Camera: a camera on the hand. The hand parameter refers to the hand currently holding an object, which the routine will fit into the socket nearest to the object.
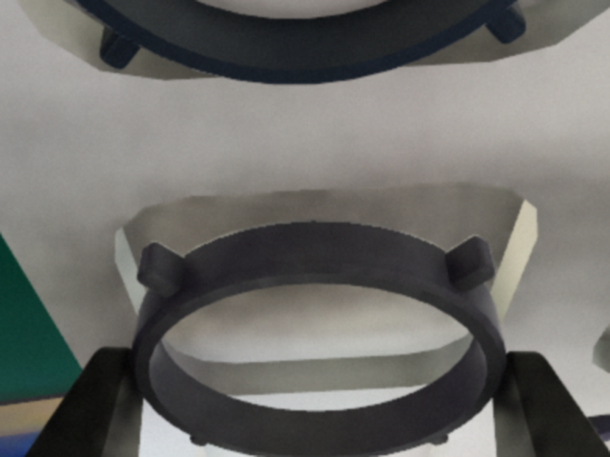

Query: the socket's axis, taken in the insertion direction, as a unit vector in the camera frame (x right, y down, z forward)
[-0.04, -0.79, 0.61]

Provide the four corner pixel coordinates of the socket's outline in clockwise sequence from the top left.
(89, 198), (564, 172), (477, 383), (169, 400)

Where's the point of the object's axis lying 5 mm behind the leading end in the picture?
(316, 368)

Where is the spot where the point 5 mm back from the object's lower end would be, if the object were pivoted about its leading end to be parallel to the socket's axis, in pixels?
(318, 369)

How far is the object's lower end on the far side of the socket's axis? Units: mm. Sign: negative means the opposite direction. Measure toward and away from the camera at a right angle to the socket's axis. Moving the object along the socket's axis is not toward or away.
-3.0

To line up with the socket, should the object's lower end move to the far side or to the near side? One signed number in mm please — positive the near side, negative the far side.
-3.0

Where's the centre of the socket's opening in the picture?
(323, 310)

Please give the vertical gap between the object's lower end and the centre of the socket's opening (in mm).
5.5 mm

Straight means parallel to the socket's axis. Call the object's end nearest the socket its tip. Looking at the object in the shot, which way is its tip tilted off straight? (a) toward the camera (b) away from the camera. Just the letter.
b

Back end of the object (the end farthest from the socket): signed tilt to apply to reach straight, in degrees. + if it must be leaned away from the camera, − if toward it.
4°

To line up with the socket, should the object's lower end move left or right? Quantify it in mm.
Right, 1.4 mm

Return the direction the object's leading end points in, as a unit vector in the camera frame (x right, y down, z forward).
[0.02, -0.75, 0.67]

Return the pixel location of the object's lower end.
(315, 335)

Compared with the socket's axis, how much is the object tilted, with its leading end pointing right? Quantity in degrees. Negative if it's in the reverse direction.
3

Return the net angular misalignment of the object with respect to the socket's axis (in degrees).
5 degrees
